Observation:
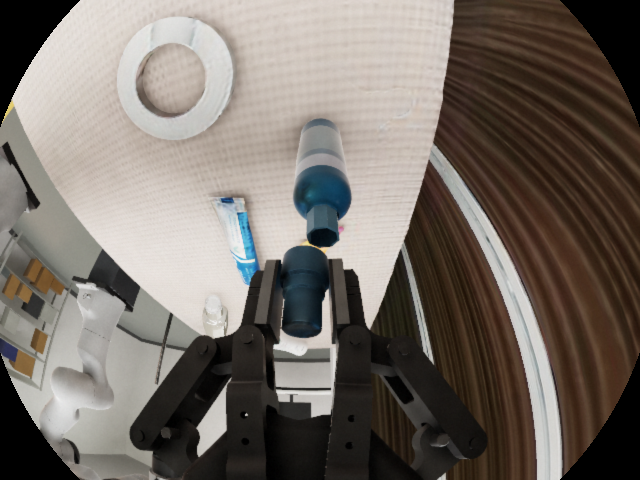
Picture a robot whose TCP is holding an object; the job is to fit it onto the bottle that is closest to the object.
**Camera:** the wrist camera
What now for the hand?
Tilt the object's rear end 7° away from the viewer, pivoting on its leading end. Shift the object 9.5 mm to the right and 5.3 mm toward the viewer. Then slide it straight on.
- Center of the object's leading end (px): (305, 260)
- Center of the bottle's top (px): (323, 237)
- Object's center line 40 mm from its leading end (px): (304, 328)
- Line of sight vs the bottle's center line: 49°
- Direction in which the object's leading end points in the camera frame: [-0.02, -0.68, 0.74]
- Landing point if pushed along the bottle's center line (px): (306, 243)
